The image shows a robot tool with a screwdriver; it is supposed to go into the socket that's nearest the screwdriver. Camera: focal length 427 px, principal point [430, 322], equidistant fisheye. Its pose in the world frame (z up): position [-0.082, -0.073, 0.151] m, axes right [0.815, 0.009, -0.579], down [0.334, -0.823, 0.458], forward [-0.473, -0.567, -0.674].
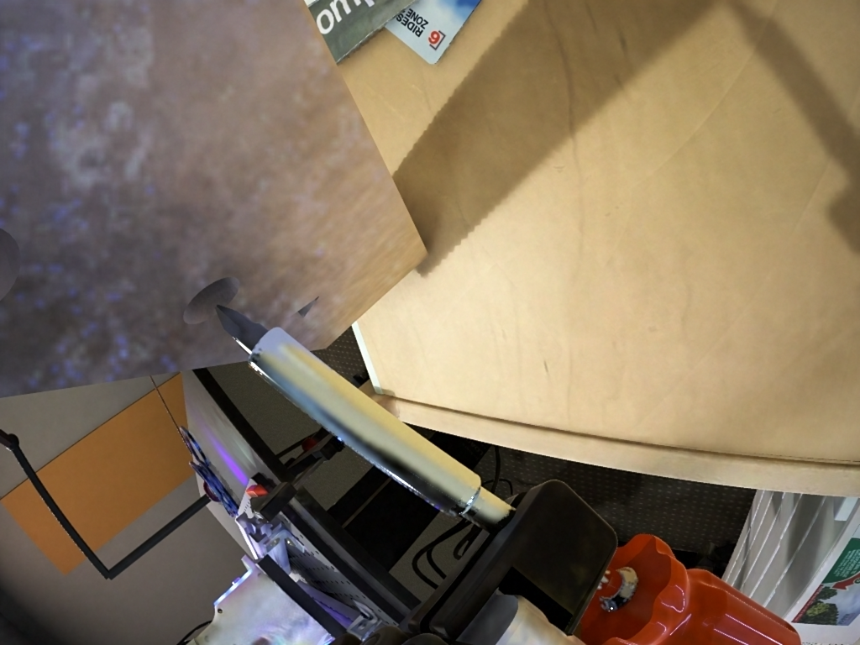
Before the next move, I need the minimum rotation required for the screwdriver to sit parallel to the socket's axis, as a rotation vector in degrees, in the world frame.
[-6, -9, -6]
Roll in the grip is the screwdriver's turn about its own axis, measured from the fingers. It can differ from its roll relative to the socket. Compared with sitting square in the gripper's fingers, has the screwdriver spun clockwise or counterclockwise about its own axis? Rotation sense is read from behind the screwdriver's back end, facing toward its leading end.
Counterclockwise
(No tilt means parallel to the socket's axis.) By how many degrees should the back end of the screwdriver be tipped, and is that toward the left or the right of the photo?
12°, toward the left.
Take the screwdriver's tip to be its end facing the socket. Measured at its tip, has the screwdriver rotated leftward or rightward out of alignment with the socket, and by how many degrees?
Leftward, 12°
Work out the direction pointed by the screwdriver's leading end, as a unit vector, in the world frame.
[-0.85, 0.48, 0.19]
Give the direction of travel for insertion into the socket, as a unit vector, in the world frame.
[-0.82, 0.58, 0.00]
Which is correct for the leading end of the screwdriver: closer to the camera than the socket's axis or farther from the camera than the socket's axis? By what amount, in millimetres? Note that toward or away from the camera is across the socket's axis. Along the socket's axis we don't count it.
0 mm
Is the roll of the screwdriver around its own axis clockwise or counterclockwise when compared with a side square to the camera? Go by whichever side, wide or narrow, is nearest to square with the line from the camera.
Counterclockwise
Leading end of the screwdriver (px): [216, 306]
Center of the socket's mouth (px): [211, 301]
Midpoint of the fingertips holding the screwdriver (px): [564, 517]
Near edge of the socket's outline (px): [203, 288]
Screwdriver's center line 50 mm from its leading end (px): [422, 468]
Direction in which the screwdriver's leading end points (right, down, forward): [-0.80, -0.60, 0.00]
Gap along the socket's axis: 2 mm
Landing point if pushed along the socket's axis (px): [212, 300]
